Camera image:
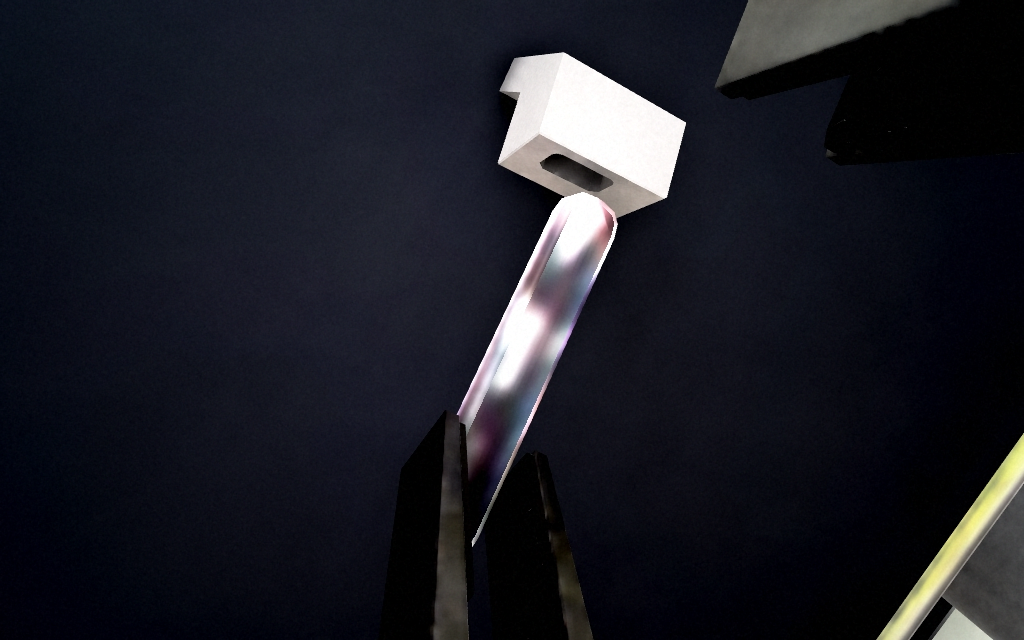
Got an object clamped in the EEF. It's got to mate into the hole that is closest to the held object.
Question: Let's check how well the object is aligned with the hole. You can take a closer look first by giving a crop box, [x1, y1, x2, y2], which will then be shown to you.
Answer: [400, 0, 820, 420]
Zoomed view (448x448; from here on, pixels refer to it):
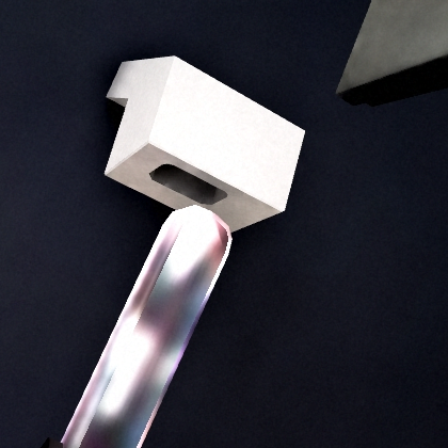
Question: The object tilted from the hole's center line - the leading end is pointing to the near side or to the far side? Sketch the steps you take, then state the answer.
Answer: If it were straight, the object would be seen about 66° from end-on
It's seen about 70° from end-on
Its back end leans 70 - 66 = 4° to the far side, so its leading end points to the near side
=> near side
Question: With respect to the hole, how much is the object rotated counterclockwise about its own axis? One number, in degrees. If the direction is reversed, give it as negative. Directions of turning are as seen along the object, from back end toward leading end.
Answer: -1
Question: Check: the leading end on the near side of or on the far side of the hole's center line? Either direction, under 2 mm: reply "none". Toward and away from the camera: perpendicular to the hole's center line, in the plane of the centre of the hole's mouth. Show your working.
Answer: Leading end at (207, 213), hole at (187, 185)
Gap along the axis ≈ 9.8 mm
Pushed straight in, it lands at (217, 181)
Its miss has a component of 11.8 px to the near side
Scale that way ≈ 1.65 px/mm
Offset = 11.8 / 1.65 = 7.2 mm
=> near side
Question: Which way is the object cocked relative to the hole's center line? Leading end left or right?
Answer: right
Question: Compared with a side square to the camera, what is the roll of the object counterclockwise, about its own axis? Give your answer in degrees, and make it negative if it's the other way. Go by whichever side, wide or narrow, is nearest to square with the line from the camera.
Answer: -23
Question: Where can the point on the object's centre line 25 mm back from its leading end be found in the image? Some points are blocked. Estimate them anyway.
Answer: (168, 297)
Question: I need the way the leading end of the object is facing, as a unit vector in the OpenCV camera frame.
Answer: [0.42, -0.90, 0.14]
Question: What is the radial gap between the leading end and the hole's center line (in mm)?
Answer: 10.3
